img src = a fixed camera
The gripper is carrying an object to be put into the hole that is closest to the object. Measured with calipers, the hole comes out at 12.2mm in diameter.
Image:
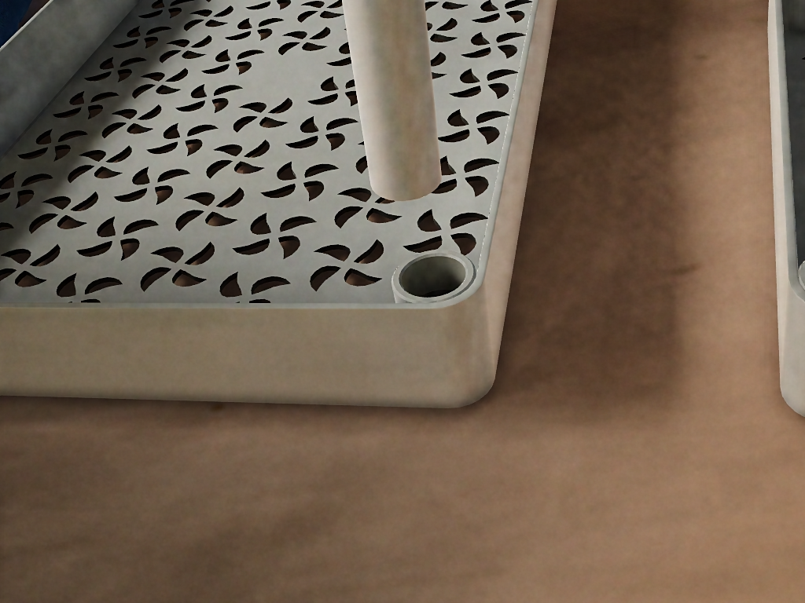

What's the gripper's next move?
Tilt the object's back end 3.0° left, pivoting on its leading end. Shift the object 1.6 mm right and 3.8 mm away from the camera. Then slide it straight in.
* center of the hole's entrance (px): (433, 274)
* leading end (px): (406, 181)
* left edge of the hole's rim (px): (400, 280)
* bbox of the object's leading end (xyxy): [370, 161, 441, 202]
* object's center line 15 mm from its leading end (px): (396, 104)
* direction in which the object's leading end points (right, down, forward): [0.11, 0.74, 0.66]
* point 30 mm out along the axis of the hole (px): (408, 138)
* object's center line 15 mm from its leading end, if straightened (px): (391, 103)
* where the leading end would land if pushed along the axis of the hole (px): (426, 289)
